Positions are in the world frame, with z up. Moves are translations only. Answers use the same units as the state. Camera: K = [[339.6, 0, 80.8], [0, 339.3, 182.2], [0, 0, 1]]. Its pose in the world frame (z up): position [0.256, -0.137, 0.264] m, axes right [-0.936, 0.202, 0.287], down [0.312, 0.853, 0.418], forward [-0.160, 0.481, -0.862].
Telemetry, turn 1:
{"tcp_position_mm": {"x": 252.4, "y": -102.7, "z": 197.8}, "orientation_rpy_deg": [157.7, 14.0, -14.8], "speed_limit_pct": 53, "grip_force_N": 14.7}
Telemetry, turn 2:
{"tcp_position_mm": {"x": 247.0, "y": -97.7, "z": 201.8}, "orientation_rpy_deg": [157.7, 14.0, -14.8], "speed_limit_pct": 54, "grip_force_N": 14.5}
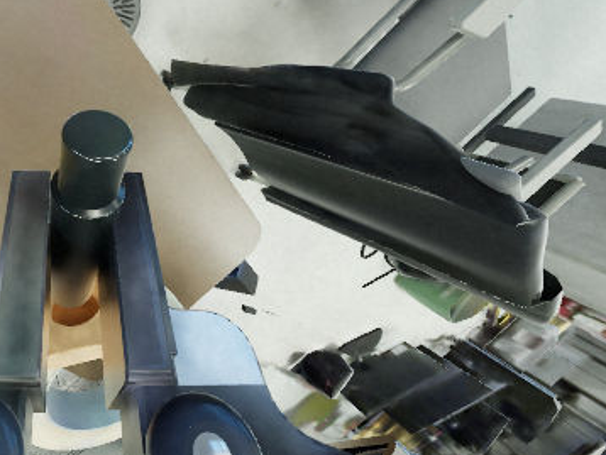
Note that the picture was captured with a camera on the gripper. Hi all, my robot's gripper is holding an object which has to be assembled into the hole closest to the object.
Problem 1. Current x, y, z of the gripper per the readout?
{"x": 247.0, "y": -97.7, "z": 201.8}

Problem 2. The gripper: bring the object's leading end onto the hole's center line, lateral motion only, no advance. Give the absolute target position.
{"x": 246.9, "y": -97.7, "z": 201.8}

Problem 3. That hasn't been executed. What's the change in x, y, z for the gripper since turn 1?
{"x": -5.4, "y": 5.0, "z": 4.0}
